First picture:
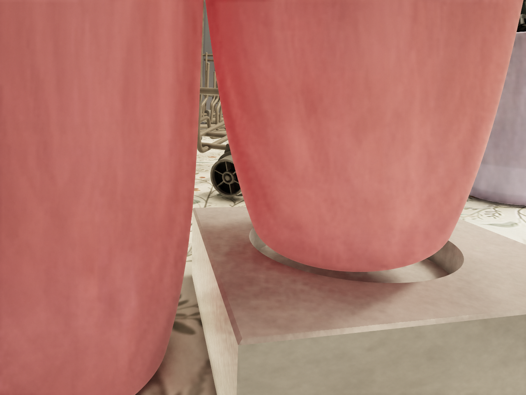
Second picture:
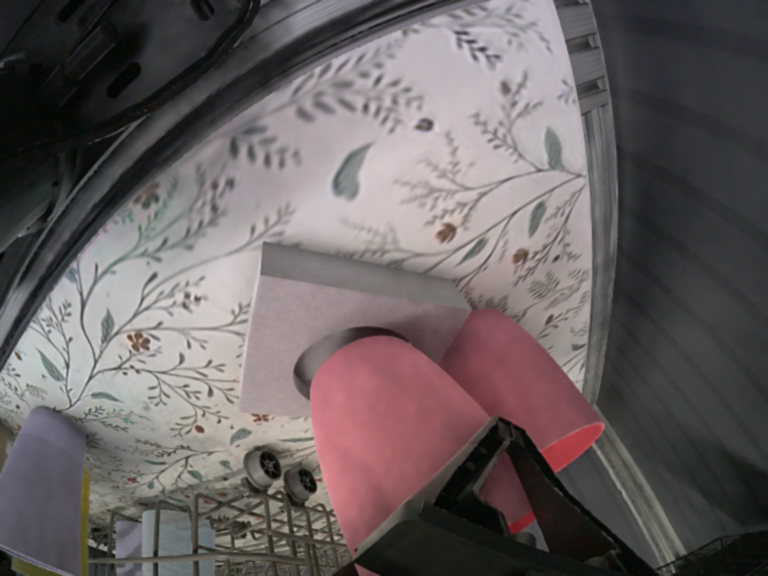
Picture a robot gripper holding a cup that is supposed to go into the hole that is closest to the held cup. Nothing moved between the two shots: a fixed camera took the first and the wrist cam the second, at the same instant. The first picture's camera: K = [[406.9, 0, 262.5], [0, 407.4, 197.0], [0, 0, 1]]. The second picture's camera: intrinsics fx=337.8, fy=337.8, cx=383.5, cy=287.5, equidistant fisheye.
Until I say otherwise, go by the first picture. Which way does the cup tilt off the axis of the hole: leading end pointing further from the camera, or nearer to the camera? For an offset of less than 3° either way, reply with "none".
further

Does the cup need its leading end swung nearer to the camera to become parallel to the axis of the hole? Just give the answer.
yes

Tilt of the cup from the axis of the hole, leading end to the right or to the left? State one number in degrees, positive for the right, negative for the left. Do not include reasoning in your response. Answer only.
3

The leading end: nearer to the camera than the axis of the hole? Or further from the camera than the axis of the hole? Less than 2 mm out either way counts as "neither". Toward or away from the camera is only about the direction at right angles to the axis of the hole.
nearer

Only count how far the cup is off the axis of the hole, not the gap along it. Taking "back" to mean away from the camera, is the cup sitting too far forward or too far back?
too far forward
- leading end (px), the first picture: (347, 227)
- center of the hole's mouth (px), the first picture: (351, 239)
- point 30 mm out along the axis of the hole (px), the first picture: (360, 145)
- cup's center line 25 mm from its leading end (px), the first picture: (349, 149)
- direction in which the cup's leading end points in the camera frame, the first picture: [0.05, 0.93, 0.37]
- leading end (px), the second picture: (363, 377)
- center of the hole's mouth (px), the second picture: (355, 372)
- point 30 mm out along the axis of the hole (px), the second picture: (368, 419)
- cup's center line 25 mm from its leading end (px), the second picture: (383, 412)
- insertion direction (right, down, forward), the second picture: [-0.25, -0.58, 0.77]
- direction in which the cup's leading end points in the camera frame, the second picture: [-0.41, -0.50, 0.77]
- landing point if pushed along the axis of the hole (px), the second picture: (361, 370)
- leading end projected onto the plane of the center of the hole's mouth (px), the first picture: (346, 241)

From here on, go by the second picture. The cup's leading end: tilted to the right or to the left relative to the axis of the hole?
left

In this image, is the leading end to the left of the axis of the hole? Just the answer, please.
no
